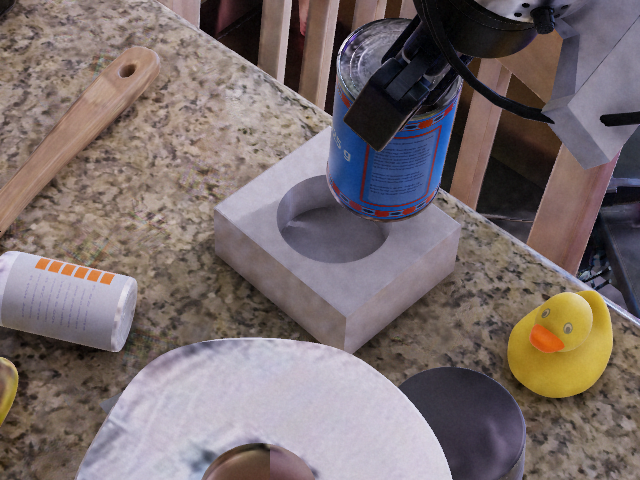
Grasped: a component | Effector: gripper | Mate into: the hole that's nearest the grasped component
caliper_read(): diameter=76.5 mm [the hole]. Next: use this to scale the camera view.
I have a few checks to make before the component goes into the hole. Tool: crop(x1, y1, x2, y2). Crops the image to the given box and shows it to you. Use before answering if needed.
crop(170, 30, 560, 420)
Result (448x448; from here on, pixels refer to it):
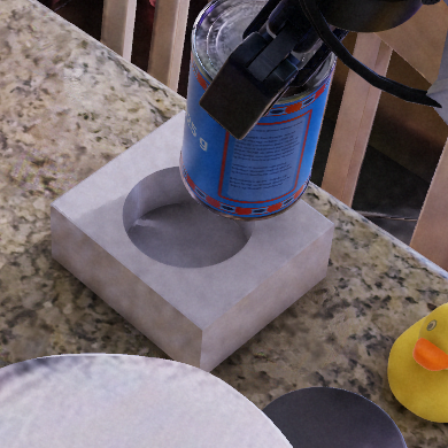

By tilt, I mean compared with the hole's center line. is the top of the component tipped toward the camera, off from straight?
yes

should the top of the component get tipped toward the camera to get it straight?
no

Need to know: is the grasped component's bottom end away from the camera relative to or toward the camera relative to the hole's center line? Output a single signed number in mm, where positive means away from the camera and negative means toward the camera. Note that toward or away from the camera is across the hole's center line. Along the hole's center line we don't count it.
14.9

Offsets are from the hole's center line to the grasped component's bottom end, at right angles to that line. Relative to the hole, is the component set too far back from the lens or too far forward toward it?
Too far back from the lens, 14.9 mm.

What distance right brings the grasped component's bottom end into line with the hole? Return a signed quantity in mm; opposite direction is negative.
-29.8
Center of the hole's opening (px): [188, 215]
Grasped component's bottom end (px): [245, 165]
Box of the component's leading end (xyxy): [179, 112, 310, 221]
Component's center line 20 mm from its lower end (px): [248, 145]
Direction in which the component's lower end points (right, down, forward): [-0.05, 0.52, 0.85]
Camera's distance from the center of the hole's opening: 93.7 cm
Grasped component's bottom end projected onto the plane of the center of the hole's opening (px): [241, 200]
